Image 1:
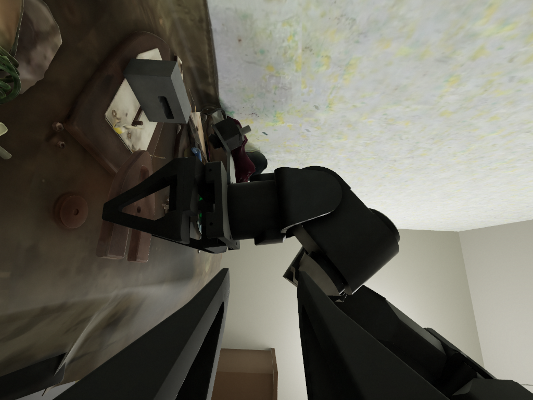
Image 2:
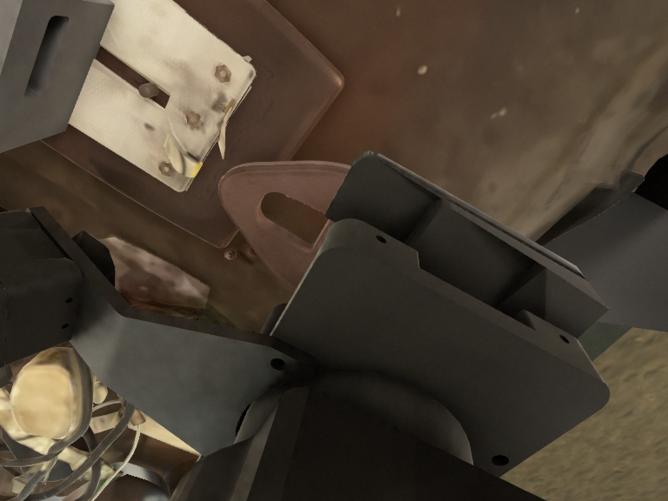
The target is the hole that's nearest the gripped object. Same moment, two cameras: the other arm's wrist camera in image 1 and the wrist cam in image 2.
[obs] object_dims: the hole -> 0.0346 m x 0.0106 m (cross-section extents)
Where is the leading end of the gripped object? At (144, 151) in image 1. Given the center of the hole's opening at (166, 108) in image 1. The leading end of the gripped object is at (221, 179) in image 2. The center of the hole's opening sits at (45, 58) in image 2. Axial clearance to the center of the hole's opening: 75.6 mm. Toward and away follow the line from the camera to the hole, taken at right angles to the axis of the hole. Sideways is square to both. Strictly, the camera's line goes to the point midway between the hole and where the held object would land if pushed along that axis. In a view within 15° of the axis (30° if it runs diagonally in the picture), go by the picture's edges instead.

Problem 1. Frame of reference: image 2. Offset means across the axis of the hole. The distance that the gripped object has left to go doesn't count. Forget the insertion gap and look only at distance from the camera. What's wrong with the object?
Too far from the camera.
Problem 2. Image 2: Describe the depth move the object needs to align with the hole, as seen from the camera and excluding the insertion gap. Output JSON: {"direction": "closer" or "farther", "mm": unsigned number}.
{"direction": "closer", "mm": 4.5}
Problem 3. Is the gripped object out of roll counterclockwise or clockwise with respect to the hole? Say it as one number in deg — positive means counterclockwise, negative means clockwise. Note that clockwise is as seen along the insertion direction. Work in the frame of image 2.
0
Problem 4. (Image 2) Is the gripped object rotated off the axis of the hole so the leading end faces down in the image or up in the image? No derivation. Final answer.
Down
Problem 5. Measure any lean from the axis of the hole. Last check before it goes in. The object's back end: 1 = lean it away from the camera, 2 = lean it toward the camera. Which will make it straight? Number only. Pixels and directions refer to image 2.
1
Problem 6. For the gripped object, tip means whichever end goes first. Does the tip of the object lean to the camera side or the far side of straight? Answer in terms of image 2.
It leans to the far side, by 8°.
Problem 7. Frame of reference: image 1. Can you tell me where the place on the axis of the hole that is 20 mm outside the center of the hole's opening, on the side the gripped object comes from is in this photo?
(162, 118)
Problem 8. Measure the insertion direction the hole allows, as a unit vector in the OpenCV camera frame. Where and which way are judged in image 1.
[0.04, -0.87, 0.49]
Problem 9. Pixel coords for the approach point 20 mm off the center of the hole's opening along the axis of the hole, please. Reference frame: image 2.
(97, 94)
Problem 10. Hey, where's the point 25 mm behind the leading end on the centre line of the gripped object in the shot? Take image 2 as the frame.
(271, 205)
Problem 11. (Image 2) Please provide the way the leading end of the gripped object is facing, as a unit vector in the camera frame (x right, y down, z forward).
[-0.87, -0.46, -0.17]
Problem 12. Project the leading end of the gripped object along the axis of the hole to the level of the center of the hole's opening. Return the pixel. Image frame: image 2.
(51, 63)
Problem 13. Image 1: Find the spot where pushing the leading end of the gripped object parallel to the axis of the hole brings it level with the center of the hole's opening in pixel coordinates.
(162, 106)
